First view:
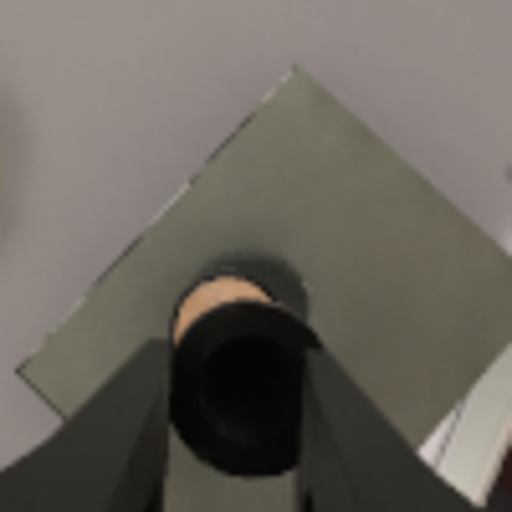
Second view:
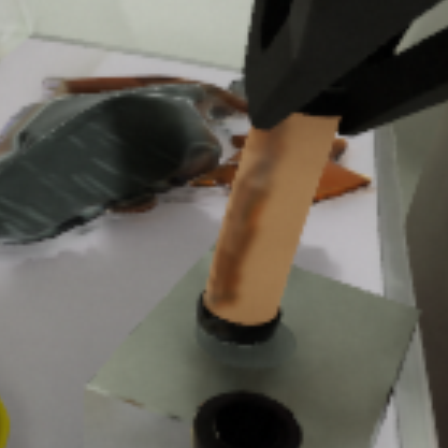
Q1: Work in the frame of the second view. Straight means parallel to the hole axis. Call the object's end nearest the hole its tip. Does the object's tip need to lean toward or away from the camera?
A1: It needs to lean away from the camera.

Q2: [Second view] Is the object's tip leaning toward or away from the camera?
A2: It's leaning toward the camera.

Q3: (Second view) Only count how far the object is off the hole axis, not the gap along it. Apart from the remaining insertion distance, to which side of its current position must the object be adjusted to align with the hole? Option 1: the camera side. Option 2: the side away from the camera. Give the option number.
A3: 2

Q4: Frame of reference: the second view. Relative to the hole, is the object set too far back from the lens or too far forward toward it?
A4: Too far forward toward the lens, 2.3 mm.

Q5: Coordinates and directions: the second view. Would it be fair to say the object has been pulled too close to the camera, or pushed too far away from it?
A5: pulled

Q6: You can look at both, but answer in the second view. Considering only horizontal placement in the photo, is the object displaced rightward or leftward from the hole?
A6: It's displaced leftward.
